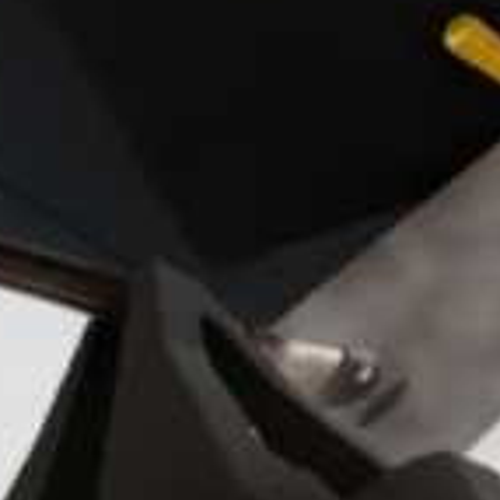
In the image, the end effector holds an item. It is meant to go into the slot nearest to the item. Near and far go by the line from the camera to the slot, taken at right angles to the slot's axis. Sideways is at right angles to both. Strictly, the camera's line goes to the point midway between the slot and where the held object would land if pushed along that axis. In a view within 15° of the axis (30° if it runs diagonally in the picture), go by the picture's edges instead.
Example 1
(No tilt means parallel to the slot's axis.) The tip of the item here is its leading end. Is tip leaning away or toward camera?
away
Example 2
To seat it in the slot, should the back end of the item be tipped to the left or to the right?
right
